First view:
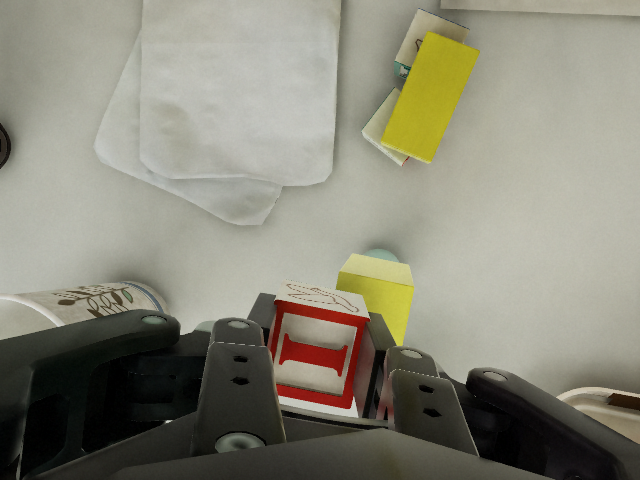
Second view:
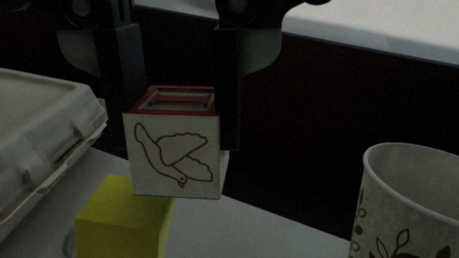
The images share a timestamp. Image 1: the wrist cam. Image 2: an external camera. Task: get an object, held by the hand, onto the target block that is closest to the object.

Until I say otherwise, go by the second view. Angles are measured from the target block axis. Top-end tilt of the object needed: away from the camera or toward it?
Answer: The top end needs tilting 2.2° toward the camera.
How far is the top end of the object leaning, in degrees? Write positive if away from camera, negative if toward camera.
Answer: +2.2°
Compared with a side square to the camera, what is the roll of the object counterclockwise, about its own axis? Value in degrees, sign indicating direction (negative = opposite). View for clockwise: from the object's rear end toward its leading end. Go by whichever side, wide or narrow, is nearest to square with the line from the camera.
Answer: -14.3
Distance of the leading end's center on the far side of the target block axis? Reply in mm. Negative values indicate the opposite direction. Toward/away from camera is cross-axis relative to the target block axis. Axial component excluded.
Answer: 1
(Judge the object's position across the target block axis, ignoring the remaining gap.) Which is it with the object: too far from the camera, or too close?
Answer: Too far from the camera, 1 mm.
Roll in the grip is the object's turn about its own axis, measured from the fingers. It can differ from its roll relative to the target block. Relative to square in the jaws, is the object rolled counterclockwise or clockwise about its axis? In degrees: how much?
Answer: Clockwise, 1.5°
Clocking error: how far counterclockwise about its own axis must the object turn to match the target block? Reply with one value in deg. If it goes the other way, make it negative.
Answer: 1.2
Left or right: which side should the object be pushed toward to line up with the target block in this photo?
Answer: left
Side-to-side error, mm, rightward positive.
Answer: 19 mm
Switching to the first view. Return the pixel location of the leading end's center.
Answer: (314, 325)
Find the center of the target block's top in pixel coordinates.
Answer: (369, 315)
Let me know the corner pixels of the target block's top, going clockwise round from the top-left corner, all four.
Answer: (338, 270), (415, 286), (399, 361), (324, 343)
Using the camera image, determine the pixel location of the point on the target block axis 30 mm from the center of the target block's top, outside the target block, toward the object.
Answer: (365, 338)
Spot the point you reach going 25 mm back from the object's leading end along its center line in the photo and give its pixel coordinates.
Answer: (313, 349)
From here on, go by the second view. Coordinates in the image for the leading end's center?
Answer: (185, 174)
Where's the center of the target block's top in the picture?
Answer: (130, 199)
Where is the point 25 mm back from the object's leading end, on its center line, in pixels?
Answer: (181, 111)
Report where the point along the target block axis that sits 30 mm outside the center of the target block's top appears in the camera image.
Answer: (132, 126)
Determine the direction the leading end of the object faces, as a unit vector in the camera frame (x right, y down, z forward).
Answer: [0.01, 0.92, 0.40]
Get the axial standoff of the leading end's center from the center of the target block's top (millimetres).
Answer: 11 mm
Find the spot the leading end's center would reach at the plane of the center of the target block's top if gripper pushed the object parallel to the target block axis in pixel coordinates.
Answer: (183, 199)
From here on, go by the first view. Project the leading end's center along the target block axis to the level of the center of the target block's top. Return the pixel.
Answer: (319, 318)
